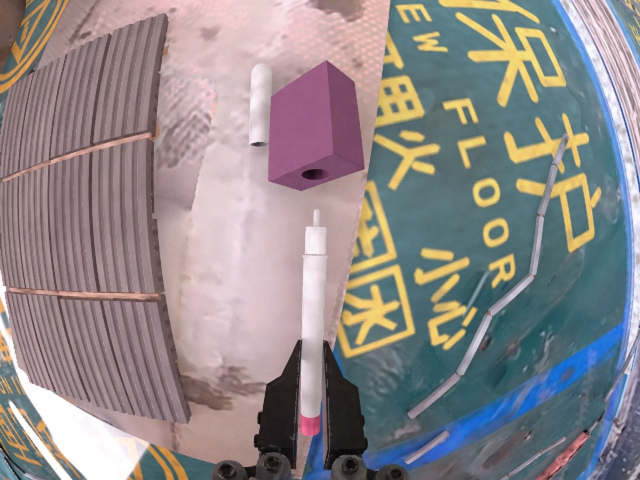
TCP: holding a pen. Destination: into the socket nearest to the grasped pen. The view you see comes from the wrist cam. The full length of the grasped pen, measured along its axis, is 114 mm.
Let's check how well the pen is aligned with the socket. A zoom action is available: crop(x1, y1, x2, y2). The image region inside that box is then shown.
crop(210, 140, 400, 330)
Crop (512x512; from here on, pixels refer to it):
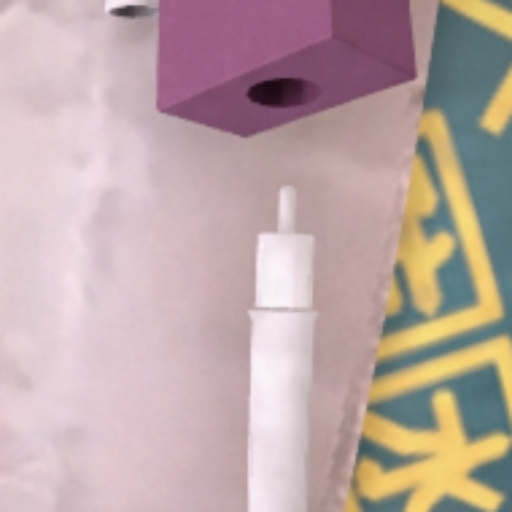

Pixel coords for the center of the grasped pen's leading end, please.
[287, 185]

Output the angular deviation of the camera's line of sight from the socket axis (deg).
67

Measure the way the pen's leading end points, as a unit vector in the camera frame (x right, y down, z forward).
[0.03, -1.00, 0.02]

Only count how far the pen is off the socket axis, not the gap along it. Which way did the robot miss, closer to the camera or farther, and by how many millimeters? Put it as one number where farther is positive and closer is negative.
+6.2 mm

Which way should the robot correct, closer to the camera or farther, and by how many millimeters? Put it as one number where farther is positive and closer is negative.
-6.2 mm

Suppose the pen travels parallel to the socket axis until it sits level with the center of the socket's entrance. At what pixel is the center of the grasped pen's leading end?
[284, 107]

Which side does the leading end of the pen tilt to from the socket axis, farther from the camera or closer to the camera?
closer

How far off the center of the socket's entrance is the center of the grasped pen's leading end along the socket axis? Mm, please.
14.3 mm

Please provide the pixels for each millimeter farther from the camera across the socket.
2.3

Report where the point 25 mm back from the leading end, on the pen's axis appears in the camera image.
[282, 333]

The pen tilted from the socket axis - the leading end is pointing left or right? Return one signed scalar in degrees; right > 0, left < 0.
4

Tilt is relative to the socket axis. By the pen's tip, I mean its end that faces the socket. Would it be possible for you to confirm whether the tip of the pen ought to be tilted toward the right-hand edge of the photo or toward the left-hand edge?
It ought to be tilted toward the left-hand edge.

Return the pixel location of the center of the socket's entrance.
[284, 93]
